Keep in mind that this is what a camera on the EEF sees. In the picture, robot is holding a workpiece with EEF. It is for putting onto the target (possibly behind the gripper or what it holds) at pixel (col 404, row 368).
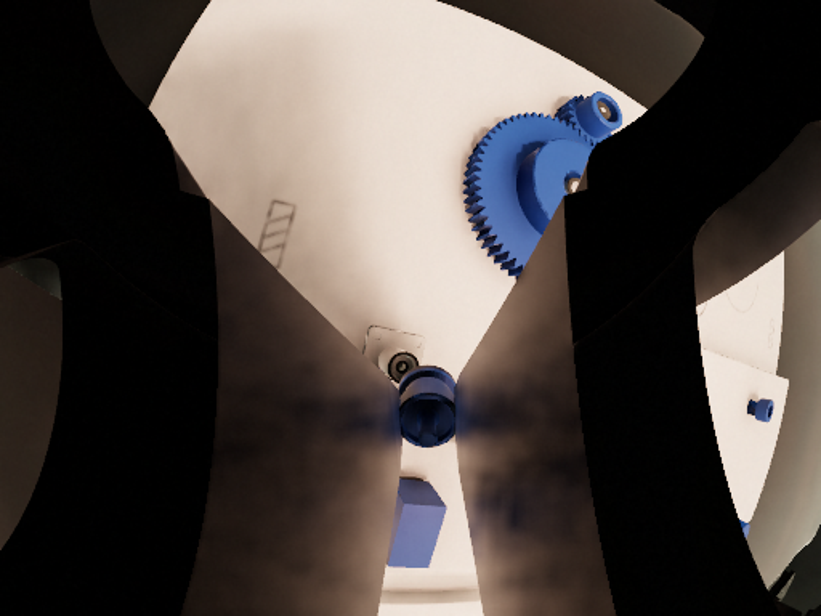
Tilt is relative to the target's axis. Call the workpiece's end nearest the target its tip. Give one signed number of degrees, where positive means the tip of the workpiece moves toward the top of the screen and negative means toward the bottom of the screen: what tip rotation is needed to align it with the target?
-12
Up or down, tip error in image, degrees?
Up 12°
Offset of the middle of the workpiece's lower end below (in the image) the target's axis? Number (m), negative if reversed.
0.0053
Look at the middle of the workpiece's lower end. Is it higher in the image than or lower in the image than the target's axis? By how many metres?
lower, 0.0053 m
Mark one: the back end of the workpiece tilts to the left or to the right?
left
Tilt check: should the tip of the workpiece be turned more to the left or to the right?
left
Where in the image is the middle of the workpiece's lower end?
(427, 391)
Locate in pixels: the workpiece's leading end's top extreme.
(427, 364)
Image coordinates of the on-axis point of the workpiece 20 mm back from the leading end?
(428, 433)
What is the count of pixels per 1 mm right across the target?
3.8
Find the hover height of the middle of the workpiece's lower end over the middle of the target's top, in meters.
0.0052 m
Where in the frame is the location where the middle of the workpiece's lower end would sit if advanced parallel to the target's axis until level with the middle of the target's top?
(421, 387)
